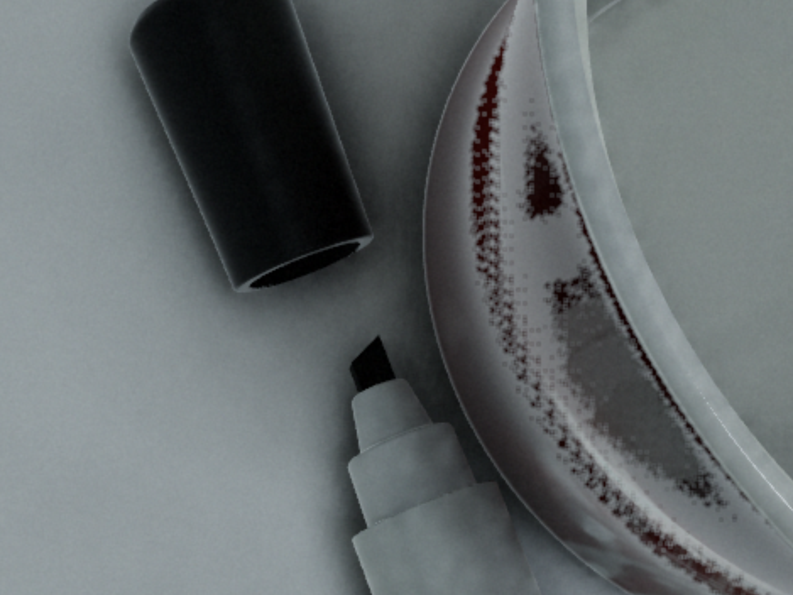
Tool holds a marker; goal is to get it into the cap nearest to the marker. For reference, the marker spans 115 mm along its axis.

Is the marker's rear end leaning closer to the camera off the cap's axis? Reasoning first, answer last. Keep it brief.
If it were straight, the marker would be seen about 85° from end-on
It's seen about 77° from end-on
Its rear end leans 85 - 77 = 8° closer to the camera, so its leading end points farther from the camera
So: Yes

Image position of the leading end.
(365, 341)

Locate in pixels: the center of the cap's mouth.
(304, 264)

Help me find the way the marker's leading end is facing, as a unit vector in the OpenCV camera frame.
[-0.37, -0.87, 0.33]

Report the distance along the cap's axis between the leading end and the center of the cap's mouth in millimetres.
10.3 mm

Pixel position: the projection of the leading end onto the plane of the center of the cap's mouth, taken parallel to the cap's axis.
(332, 256)

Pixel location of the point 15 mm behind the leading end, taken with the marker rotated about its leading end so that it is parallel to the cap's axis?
(413, 470)
